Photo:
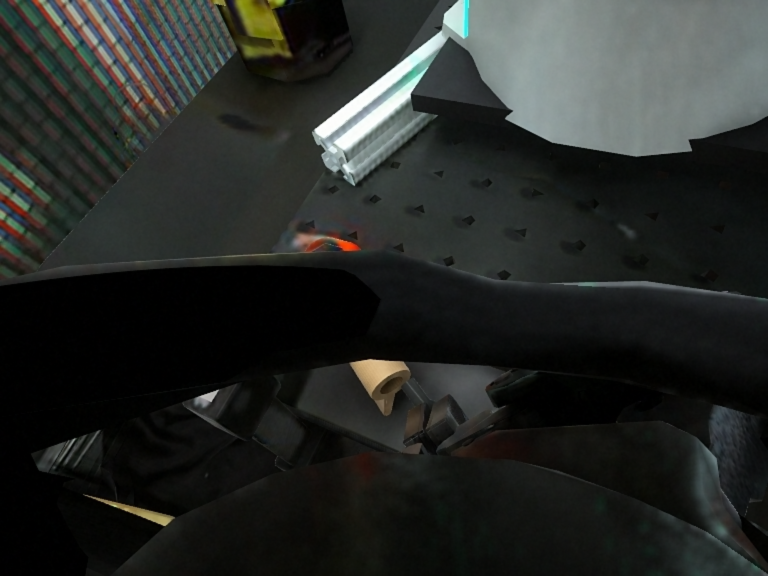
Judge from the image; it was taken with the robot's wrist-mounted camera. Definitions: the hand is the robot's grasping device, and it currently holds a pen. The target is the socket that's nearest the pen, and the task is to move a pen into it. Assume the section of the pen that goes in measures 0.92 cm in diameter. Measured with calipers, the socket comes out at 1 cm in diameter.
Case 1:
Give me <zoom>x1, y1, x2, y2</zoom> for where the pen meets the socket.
<zoom>340, 340, 440, 440</zoom>
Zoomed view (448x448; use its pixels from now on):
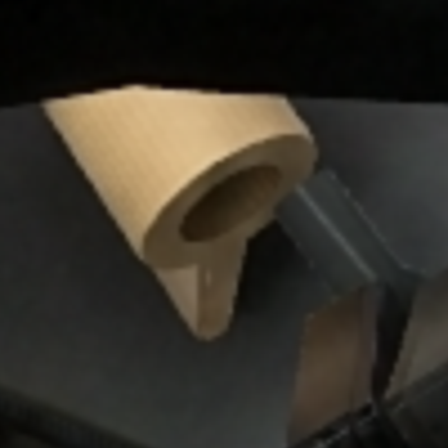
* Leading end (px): [300, 190]
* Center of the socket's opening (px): [230, 203]
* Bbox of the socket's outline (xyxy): [179, 163, 281, 242]
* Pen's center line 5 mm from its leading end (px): [337, 238]
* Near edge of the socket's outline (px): [216, 184]
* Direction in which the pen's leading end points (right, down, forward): [-0.59, -0.74, 0.33]
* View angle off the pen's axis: 81°
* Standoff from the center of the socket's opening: 0.31 cm
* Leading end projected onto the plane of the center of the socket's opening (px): [280, 161]
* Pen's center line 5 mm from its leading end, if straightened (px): [333, 237]
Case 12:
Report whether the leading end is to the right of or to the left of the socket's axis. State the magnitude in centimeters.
Right, 0.55 cm
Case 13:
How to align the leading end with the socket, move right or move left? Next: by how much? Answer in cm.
Left, 0.55 cm
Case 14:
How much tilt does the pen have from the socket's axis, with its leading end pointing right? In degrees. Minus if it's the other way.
-2
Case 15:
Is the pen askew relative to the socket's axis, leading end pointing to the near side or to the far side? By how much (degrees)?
Near side, 13°
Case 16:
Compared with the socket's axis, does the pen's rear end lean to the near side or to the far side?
Far side
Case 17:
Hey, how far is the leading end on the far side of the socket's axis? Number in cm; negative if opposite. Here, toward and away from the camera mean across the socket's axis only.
-0.10
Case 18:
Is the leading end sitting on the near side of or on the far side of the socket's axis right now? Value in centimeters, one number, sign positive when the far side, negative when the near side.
-0.10
